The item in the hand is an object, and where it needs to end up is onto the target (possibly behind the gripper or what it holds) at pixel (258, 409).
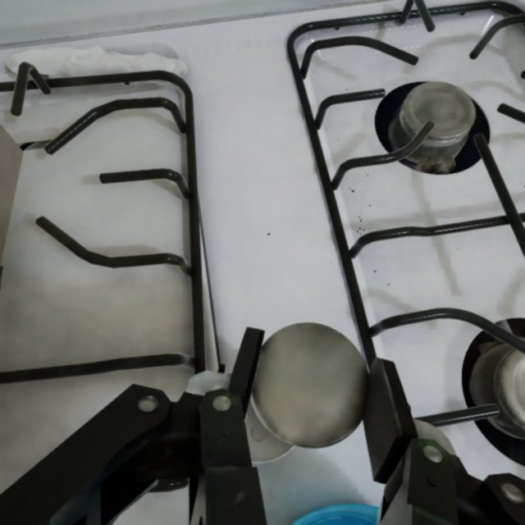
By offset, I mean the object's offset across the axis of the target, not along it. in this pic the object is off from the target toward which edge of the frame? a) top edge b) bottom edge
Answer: a

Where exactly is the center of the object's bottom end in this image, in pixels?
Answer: [304, 385]

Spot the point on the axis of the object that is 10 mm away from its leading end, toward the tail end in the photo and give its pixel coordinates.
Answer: [309, 382]

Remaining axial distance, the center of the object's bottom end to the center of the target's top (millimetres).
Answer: Can't tell exactly from nearly end-on: probably 0 to 11 mm. A side view would settle it.

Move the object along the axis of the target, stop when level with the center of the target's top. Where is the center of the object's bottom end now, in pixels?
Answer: [303, 385]

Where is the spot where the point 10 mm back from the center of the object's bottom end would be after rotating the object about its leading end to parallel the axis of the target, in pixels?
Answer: [307, 383]

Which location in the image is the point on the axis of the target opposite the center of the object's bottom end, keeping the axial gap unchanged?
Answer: [258, 409]

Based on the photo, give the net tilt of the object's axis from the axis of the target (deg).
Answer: 6 deg
